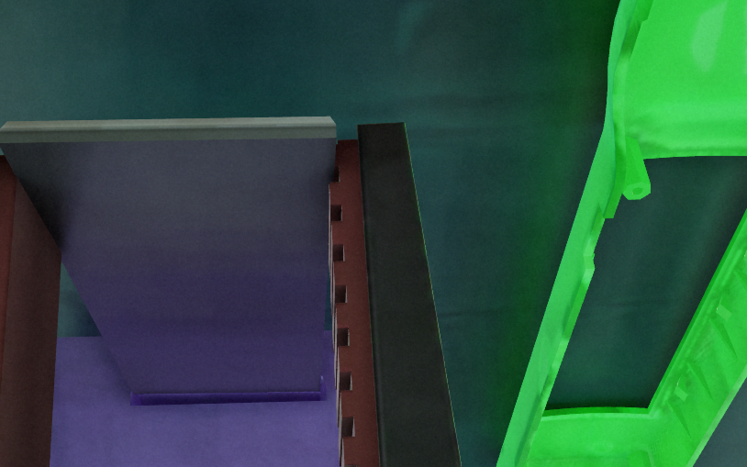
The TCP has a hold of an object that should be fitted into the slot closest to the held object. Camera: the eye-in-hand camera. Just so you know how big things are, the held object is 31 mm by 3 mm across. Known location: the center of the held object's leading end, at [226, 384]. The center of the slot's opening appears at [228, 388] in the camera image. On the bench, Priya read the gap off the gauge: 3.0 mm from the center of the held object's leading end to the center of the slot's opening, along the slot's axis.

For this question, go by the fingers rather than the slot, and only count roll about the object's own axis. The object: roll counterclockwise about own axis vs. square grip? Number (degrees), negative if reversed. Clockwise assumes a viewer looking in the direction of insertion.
-1
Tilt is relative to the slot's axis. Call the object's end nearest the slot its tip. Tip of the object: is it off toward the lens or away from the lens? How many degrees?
Away from the lens, 4°
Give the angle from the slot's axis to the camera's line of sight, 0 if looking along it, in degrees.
19
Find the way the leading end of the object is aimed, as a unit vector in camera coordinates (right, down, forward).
[0.01, 0.42, 0.91]
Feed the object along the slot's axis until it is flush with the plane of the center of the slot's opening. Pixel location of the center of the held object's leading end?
[227, 389]
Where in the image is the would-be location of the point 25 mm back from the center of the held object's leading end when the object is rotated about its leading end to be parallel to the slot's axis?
[220, 329]
